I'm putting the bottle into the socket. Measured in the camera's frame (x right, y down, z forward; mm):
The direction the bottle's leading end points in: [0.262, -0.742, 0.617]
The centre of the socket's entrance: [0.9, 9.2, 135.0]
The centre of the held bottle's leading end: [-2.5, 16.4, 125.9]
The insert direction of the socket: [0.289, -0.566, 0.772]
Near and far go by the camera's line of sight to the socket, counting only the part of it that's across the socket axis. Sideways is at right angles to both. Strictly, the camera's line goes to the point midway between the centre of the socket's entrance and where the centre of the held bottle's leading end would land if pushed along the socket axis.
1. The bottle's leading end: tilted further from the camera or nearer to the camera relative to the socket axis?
Nearer
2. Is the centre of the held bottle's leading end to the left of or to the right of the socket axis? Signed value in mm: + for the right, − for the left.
0.2
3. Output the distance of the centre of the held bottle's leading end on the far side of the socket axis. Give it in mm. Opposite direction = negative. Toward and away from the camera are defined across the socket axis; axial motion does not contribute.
0.4
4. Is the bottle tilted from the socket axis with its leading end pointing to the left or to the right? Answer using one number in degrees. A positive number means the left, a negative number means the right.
5
